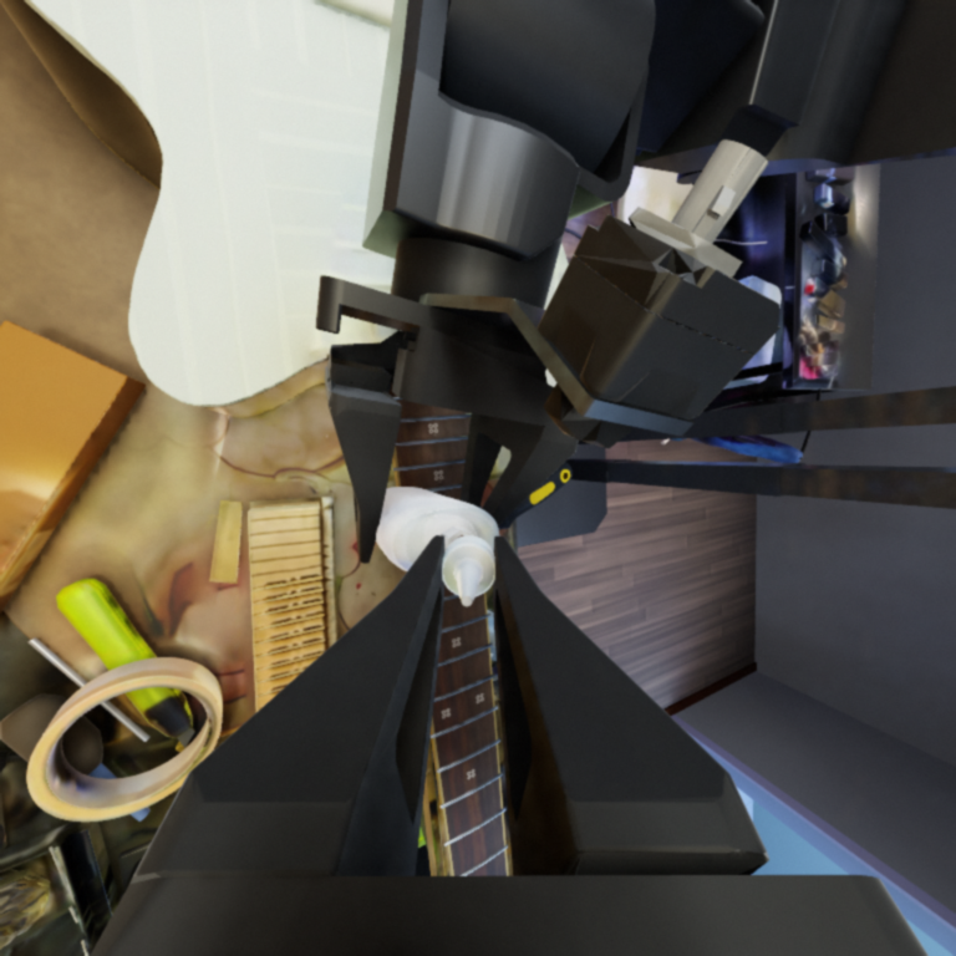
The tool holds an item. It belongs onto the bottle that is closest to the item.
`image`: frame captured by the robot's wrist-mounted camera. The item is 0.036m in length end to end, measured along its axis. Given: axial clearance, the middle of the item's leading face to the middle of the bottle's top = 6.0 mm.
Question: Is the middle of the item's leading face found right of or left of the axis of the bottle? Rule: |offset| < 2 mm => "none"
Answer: none
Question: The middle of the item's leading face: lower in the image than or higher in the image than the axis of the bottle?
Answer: Lower
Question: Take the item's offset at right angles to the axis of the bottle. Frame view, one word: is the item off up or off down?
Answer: down
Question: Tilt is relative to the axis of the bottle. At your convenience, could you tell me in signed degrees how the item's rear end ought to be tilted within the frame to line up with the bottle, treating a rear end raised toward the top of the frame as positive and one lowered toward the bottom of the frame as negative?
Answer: -3°
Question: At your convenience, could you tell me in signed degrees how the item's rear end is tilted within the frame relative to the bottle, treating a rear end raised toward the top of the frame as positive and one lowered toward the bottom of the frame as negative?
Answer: +3°
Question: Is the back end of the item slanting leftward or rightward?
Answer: It slants leftward.
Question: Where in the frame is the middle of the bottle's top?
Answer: (462, 548)
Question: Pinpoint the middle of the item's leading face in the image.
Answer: (469, 561)
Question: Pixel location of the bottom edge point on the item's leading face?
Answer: (469, 587)
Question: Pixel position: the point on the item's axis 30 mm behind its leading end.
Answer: (467, 592)
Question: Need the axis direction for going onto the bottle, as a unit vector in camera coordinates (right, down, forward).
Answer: [-0.42, -0.06, 0.90]
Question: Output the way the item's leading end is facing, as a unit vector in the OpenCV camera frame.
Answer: [-0.01, -0.02, 1.00]
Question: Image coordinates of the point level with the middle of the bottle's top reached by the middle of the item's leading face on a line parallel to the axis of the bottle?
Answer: (462, 556)
